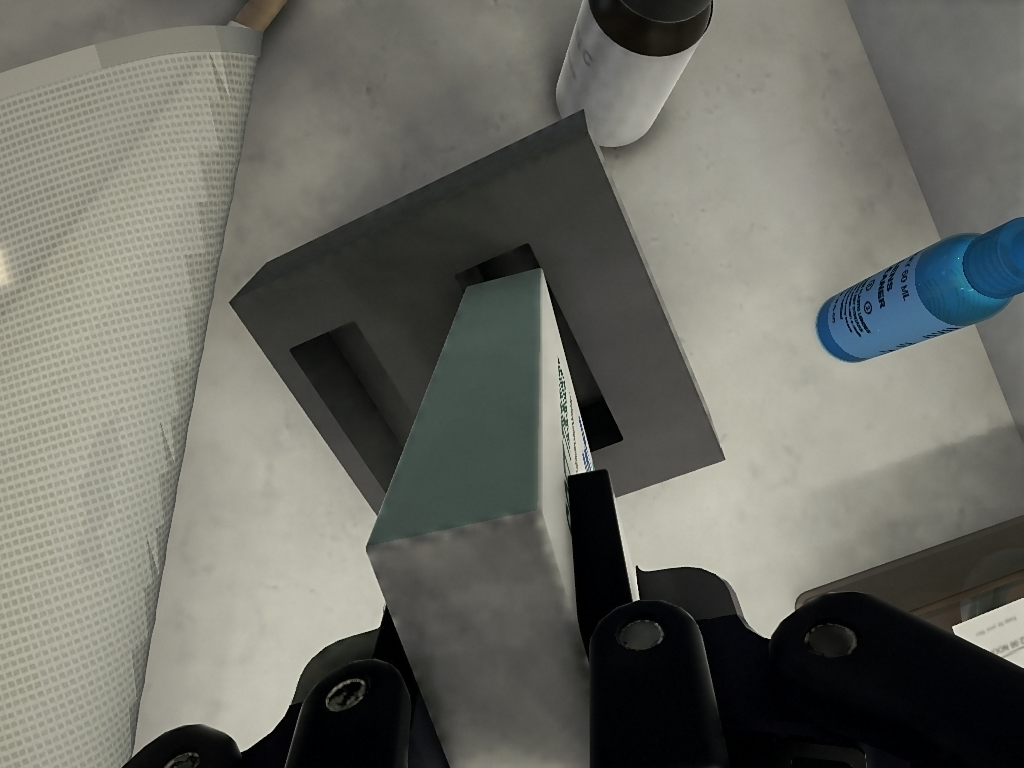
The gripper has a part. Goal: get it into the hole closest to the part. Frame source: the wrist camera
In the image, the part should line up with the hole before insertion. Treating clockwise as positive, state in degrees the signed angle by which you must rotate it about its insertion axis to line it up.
-10°
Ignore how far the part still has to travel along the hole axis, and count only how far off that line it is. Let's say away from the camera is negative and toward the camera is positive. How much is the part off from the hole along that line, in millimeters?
-2.1 mm
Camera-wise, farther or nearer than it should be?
Farther
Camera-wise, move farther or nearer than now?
Nearer
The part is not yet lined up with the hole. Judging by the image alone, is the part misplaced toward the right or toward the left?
Toward the left
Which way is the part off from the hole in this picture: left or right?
left
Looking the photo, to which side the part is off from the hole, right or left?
Left
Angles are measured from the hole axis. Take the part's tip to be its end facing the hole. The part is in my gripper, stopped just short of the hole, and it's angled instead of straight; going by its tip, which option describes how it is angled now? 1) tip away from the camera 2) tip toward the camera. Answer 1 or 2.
1
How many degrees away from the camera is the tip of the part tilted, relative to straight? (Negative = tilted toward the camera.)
8°
